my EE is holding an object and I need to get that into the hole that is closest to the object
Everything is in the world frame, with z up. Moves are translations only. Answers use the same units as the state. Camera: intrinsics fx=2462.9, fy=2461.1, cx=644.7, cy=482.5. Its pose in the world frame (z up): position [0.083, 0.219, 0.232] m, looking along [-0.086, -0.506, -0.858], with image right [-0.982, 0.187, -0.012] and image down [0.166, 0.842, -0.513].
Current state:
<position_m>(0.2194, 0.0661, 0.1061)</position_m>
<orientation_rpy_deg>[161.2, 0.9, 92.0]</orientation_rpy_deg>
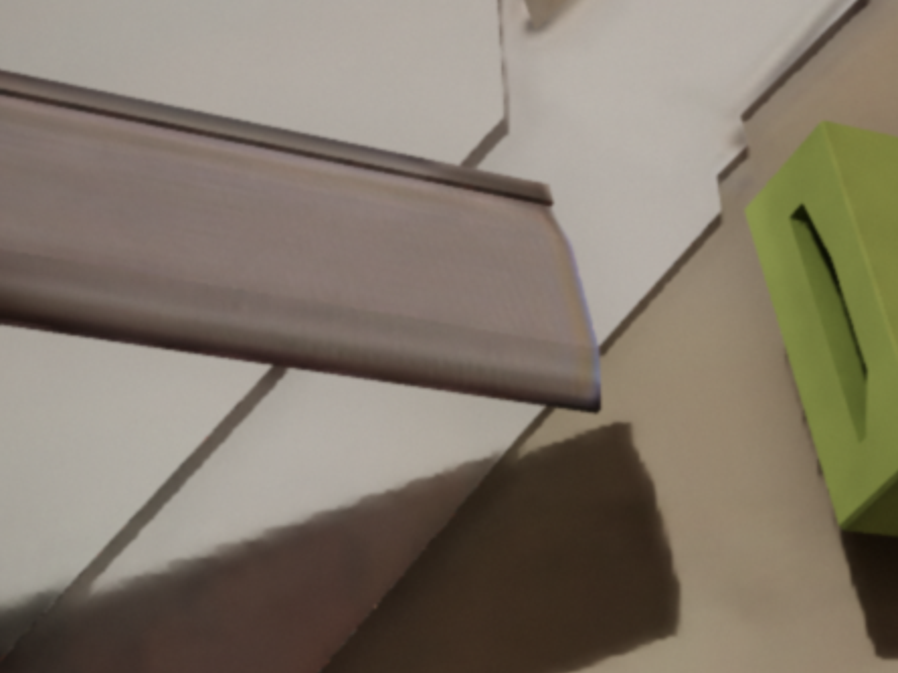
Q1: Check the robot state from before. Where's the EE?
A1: (0.2194, 0.0661, 0.1061)
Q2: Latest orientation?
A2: [161.2, 0.9, 92.0]
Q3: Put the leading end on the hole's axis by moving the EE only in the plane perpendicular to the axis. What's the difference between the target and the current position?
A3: (-0.0047, 0.0046, 0.0075)
